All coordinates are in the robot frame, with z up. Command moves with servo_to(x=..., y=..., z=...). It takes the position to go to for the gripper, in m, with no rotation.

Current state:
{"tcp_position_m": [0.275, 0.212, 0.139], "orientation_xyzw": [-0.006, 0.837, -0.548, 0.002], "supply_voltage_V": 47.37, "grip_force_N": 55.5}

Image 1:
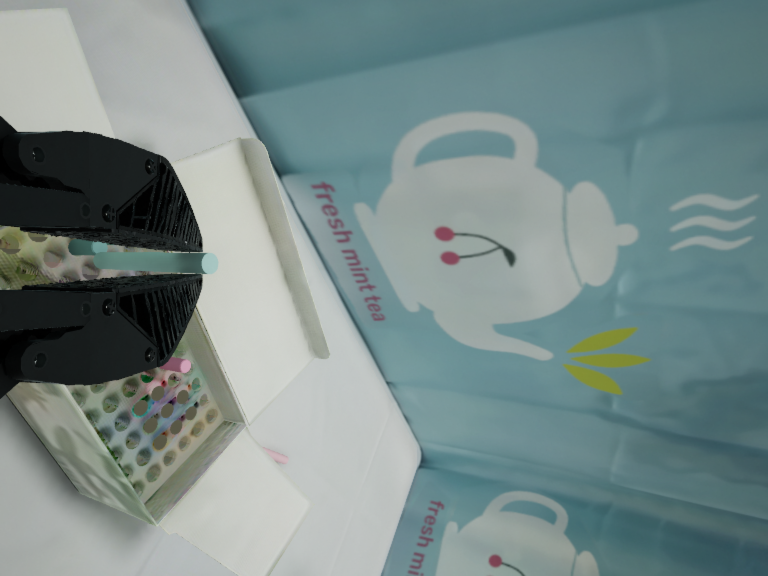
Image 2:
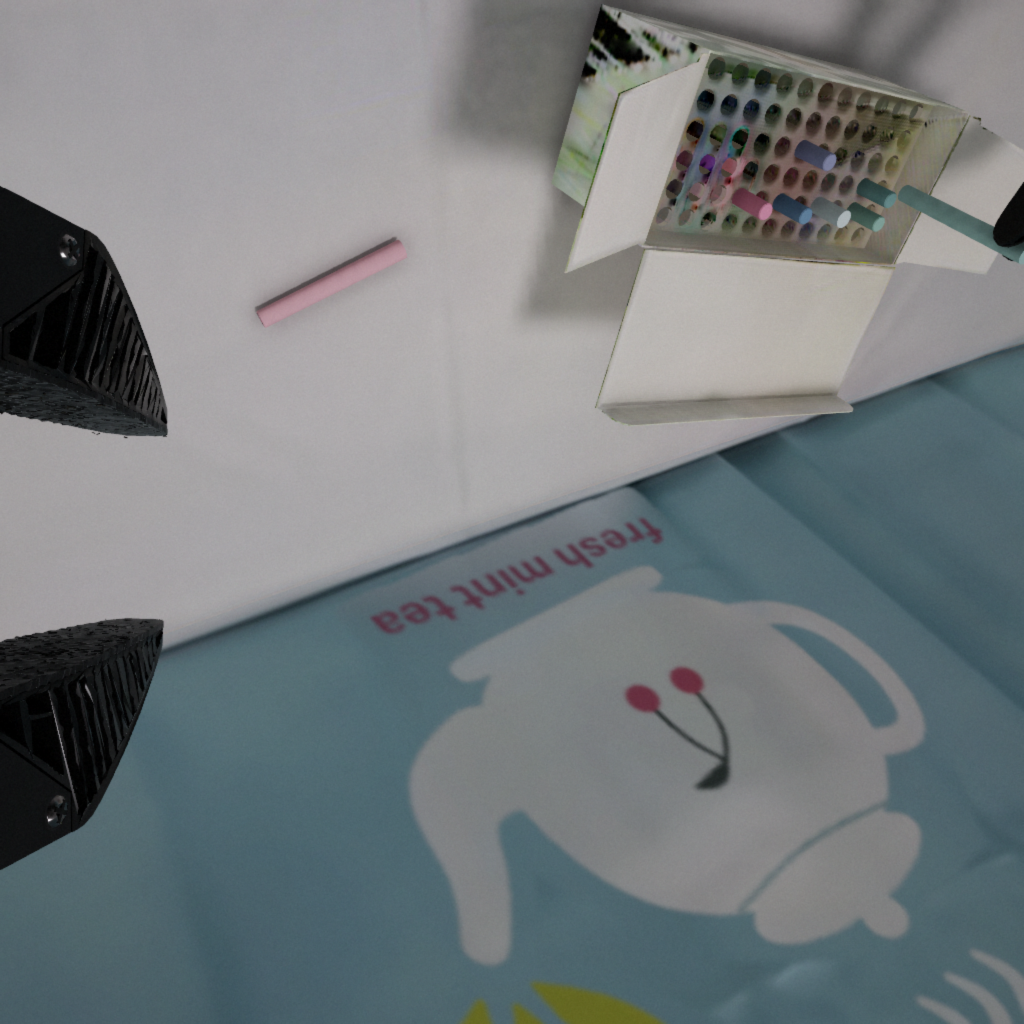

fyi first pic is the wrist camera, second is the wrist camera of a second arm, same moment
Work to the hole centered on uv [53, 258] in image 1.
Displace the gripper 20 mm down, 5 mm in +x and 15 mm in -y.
servo_to(x=0.280, y=0.197, z=0.119)
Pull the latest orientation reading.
[-0.006, 0.837, -0.548, 0.002]
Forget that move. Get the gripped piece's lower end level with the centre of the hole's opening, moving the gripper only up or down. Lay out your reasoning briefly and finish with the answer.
Now at [0.275, 0.212, 0.139]
Move by [0.000, 0.000, -0.026]
x: 0.275 + 0.000 = 0.275
y: 0.212 + 0.000 = 0.212
z: 0.139 - 0.026 = 0.113
So: servo_to(x=0.275, y=0.212, z=0.113)
